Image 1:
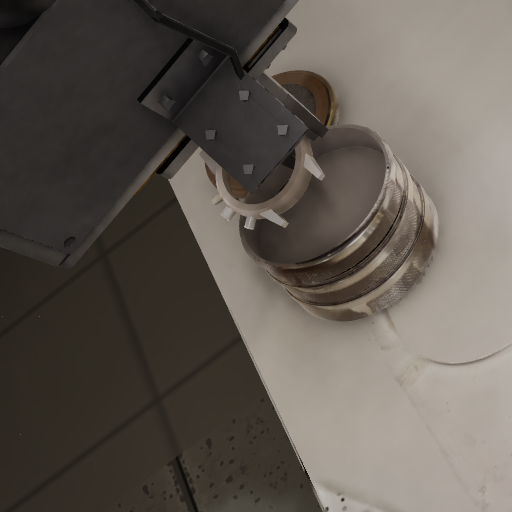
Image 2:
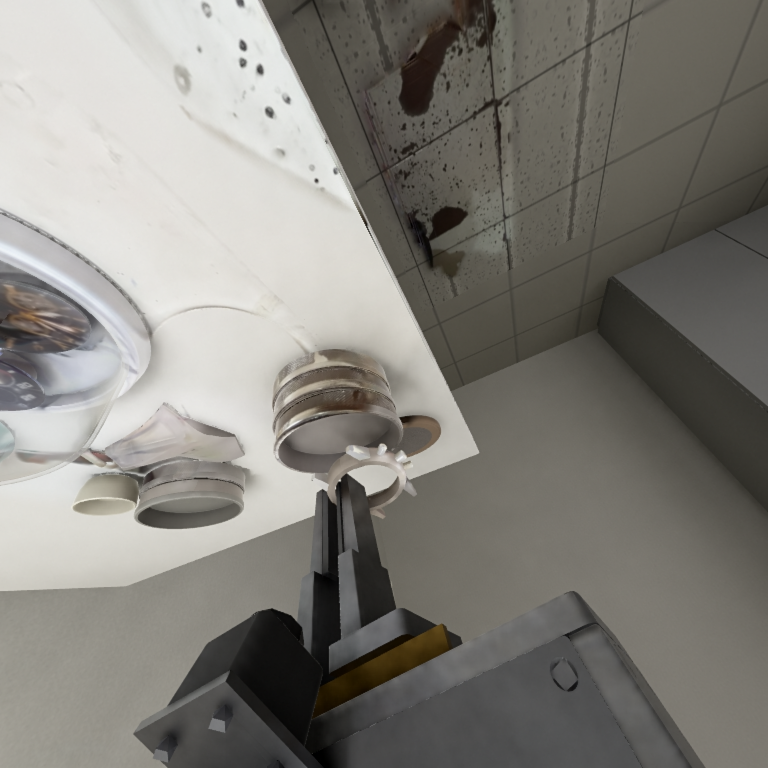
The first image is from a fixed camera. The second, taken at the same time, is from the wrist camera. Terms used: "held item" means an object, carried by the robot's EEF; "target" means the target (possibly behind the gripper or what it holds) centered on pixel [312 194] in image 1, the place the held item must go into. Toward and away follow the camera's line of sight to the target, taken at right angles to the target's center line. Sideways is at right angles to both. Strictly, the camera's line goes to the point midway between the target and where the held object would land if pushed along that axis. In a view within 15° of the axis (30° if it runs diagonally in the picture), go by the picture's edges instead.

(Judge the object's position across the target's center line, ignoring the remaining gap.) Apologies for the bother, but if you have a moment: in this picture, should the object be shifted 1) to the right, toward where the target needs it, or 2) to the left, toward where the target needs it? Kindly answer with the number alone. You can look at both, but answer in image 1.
1
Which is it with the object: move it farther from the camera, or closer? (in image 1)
Move it closer to the camera, 8.7 mm.
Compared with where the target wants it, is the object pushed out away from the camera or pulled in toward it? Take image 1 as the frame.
Pushed out
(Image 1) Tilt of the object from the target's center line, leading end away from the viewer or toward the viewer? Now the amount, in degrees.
Away, 17.5°
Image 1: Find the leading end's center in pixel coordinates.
(269, 170)
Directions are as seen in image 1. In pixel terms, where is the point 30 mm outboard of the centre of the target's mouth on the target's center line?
(271, 147)
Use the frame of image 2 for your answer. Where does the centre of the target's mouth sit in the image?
(341, 447)
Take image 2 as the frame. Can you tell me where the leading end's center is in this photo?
(365, 474)
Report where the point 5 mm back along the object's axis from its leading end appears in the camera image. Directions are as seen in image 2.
(366, 481)
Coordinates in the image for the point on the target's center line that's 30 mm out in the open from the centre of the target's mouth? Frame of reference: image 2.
(350, 504)
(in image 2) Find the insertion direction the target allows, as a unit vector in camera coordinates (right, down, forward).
[-0.22, -0.78, 0.59]
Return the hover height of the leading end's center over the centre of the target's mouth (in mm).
15.7 mm
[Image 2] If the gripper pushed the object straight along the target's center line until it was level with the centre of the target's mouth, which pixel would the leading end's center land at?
(360, 446)
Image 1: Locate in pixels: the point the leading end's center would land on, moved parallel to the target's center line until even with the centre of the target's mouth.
(290, 194)
